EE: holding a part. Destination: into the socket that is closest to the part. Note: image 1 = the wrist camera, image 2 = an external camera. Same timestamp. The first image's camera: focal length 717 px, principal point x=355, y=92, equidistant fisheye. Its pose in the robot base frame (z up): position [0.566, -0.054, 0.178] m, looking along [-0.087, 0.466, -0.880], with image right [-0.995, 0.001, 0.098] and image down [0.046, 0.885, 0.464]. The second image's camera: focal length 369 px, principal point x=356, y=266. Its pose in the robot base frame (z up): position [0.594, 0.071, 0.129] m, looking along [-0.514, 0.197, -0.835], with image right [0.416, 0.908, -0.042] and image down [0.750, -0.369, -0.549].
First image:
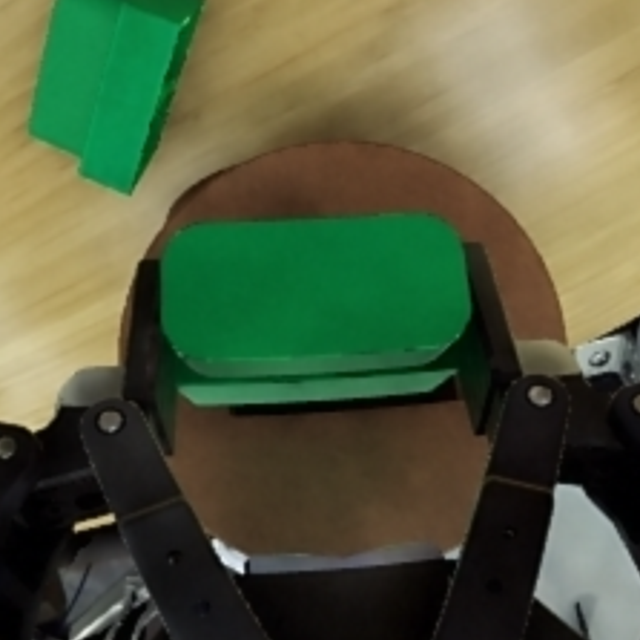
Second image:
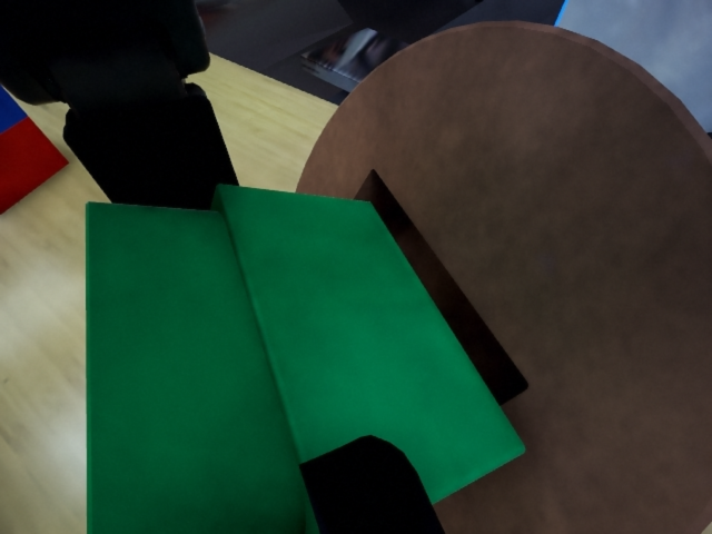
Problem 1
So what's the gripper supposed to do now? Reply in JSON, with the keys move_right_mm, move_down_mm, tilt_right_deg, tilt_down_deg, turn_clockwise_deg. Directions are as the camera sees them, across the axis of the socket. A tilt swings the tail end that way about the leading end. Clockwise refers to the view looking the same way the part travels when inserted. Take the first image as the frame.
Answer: {"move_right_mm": 9.8, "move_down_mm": 0.7, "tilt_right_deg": -1, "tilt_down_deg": 3, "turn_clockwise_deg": 0}
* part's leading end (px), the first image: x=309, y=343
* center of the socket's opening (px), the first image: x=345, y=349
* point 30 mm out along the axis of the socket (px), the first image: x=351, y=332
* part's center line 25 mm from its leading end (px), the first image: x=311, y=323
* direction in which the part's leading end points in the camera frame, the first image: [-0.08, 0.52, 0.85]
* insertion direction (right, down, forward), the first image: [-0.05, 0.47, 0.88]
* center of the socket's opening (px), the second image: x=396, y=300
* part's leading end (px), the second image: x=394, y=338
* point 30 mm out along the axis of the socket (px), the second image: x=292, y=308
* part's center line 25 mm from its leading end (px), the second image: x=298, y=354
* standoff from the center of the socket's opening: 5.8 mm
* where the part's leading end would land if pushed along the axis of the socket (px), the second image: x=411, y=335
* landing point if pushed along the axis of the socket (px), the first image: x=309, y=346
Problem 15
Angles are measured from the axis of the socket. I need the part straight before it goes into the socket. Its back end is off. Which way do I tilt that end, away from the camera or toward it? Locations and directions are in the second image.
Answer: Toward the camera.
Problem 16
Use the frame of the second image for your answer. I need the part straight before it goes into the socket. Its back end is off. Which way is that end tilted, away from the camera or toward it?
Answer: Away from the camera.
